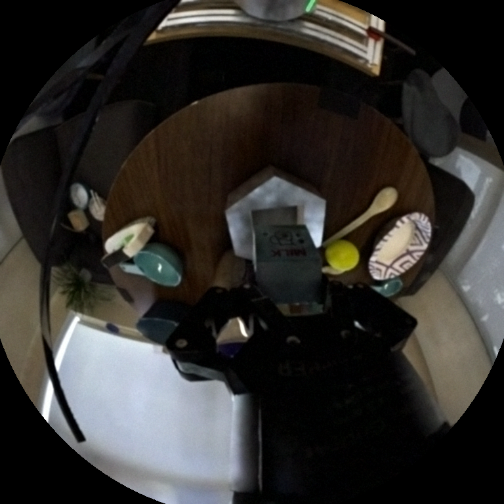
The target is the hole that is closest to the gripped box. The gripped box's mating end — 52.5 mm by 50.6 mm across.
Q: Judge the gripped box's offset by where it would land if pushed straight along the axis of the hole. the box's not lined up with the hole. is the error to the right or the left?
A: to the left

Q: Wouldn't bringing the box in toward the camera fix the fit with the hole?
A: Yes

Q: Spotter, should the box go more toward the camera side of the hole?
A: Yes

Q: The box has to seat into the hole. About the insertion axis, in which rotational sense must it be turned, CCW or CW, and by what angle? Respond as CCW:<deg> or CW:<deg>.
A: CCW:7.2

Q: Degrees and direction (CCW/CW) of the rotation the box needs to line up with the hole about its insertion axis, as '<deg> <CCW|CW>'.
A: 7.2 CCW

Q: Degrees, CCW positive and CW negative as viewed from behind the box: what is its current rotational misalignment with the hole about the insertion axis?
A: -7.2°
